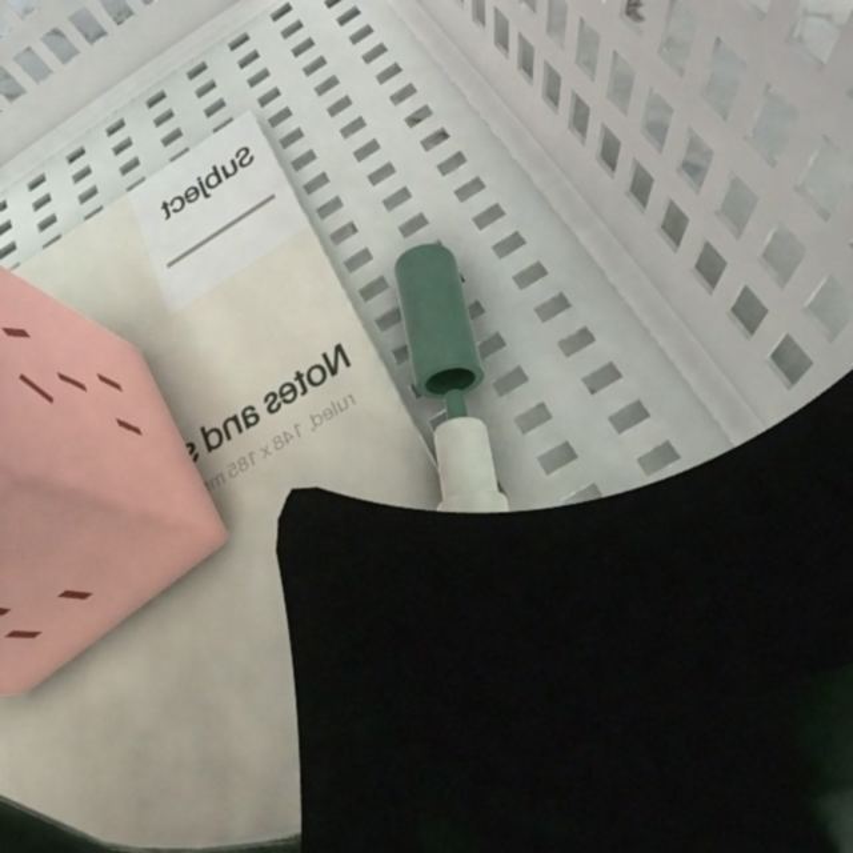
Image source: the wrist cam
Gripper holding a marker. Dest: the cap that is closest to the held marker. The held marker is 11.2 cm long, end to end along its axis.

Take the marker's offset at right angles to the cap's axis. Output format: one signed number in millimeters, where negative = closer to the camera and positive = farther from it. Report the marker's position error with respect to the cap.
-2
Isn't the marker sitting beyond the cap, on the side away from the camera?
No
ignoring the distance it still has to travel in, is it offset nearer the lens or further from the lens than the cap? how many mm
nearer the lens, 2 mm
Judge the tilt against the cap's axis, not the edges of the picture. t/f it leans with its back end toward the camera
true
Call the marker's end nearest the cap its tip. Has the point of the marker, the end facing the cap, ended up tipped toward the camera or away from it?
Away from it
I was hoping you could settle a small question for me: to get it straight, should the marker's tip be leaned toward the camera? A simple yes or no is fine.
Yes
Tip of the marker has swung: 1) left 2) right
2
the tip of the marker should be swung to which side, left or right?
left
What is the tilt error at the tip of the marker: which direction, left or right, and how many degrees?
Right, 3°
